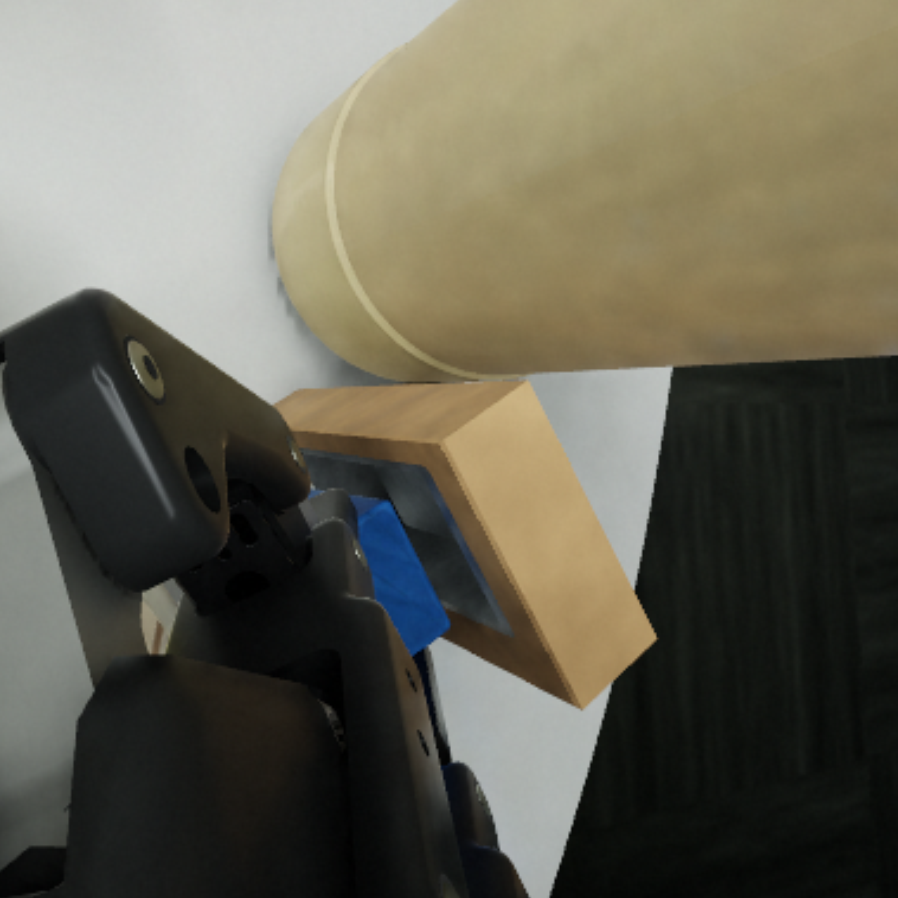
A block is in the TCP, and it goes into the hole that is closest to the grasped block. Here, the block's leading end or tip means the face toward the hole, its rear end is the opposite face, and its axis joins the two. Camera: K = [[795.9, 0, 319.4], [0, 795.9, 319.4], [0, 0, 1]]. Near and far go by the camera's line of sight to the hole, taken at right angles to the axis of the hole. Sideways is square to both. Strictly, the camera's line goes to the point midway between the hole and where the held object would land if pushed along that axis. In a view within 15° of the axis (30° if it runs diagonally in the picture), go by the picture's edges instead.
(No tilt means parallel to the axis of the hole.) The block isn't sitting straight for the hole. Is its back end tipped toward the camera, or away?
Toward
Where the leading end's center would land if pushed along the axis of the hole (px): (371, 533)
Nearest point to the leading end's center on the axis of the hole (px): (366, 537)
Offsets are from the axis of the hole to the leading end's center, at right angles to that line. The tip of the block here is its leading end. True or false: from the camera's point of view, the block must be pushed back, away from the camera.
False
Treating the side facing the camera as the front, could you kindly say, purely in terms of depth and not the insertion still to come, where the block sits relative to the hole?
Behind it
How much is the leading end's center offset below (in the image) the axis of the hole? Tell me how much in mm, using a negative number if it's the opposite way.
0.0
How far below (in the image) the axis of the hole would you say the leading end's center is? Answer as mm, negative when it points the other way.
0.0
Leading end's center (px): (356, 544)
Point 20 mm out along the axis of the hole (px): (309, 578)
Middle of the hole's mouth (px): (382, 525)
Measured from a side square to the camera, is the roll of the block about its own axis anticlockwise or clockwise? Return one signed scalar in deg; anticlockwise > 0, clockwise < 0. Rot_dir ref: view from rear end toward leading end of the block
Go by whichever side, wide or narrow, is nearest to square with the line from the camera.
-19
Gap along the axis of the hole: 4.5 mm
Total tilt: 3°
